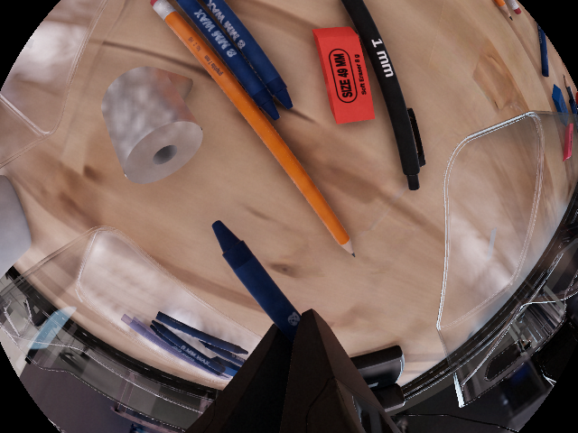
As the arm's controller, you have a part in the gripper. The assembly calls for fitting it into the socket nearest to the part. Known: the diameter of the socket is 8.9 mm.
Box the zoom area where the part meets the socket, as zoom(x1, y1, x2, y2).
zoom(80, 90, 320, 330)
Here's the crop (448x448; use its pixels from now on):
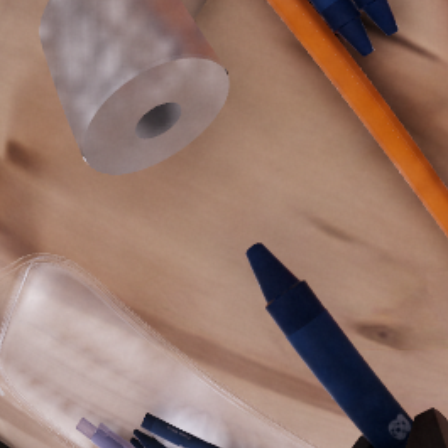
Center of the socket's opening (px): [158, 121]
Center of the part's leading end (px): [252, 246]
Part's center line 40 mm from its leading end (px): [395, 435]
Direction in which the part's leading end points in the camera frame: [-0.58, -0.82, -0.02]
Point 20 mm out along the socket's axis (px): [215, 215]
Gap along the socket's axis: 26.7 mm
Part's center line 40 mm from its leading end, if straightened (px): [398, 436]
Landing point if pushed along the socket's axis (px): [175, 124]
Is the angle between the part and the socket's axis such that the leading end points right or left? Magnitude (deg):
0 deg
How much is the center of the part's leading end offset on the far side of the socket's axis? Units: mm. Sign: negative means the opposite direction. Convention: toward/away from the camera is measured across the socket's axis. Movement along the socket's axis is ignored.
4.1
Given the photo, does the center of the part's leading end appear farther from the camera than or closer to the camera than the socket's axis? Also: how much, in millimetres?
Farther, 4.1 mm
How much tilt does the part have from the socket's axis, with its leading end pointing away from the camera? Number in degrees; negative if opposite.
-1
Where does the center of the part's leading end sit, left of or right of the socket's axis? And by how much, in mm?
Right, 2.2 mm
